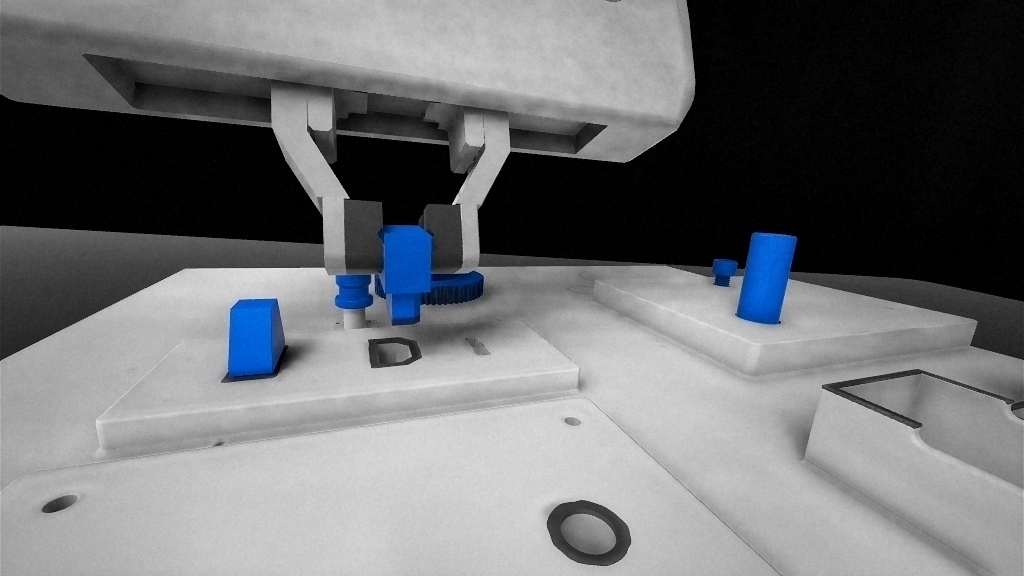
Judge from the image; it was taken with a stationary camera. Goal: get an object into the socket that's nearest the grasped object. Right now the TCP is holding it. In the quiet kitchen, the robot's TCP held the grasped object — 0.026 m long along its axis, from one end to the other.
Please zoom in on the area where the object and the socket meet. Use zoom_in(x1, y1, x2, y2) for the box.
zoom_in(300, 190, 540, 430)
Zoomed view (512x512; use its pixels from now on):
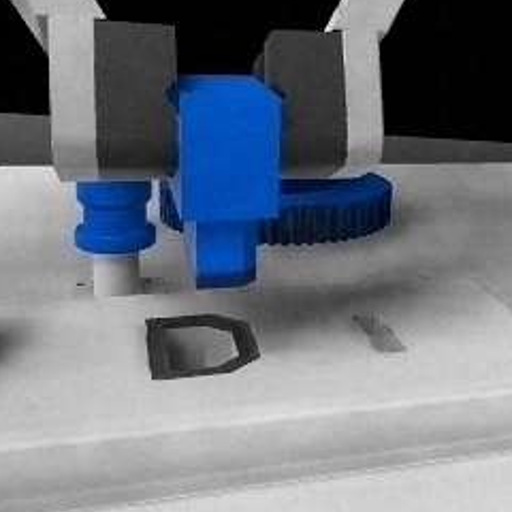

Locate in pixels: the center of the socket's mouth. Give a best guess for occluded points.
(201, 343)

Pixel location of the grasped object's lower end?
(219, 267)

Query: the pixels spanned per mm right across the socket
7.0

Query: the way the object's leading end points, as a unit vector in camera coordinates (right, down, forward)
[-0.07, 0.96, 0.27]

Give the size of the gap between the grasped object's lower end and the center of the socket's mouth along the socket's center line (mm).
12.9 mm

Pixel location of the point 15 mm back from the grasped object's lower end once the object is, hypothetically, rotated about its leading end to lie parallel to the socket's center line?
(219, 163)

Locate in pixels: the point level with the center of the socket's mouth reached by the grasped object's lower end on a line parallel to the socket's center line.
(219, 352)

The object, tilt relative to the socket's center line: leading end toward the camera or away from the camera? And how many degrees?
away, 2.4°

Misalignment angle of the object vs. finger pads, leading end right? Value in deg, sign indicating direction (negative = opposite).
0.0

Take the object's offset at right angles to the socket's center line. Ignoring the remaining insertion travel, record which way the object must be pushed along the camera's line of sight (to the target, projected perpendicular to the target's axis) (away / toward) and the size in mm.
Away, 3.7 mm

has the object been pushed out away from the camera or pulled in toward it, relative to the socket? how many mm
pulled in toward the camera, 3.7 mm

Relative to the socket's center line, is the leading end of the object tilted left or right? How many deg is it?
left, 0.1°
